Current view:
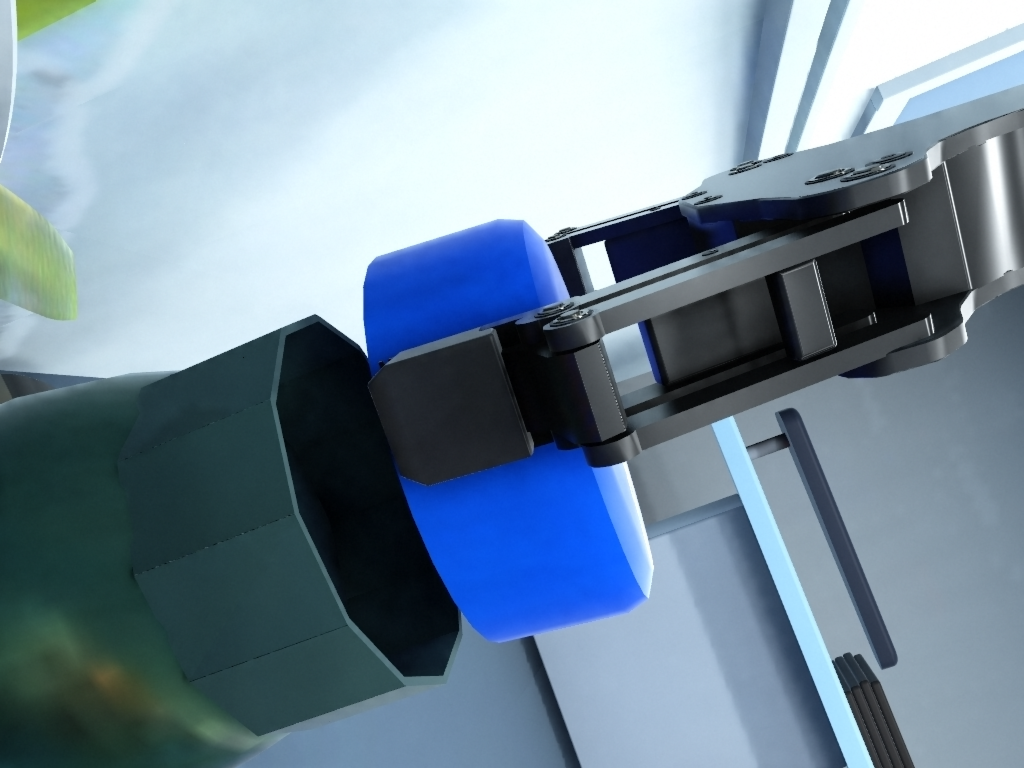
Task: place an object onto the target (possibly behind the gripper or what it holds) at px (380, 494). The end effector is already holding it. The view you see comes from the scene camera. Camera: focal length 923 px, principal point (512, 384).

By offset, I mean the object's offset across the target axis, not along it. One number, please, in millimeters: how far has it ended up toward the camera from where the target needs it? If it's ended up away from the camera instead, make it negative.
-14.1 mm
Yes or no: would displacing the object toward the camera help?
Yes
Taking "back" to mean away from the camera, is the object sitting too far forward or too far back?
too far back
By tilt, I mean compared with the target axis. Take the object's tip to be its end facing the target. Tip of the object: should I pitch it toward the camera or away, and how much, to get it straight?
Away, 3°
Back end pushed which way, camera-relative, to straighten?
Toward the camera.
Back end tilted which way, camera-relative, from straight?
Away from the camera.
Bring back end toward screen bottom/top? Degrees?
Toward screen top, 4°
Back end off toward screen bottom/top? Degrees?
Toward screen bottom, 4°
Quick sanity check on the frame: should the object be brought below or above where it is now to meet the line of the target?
Below
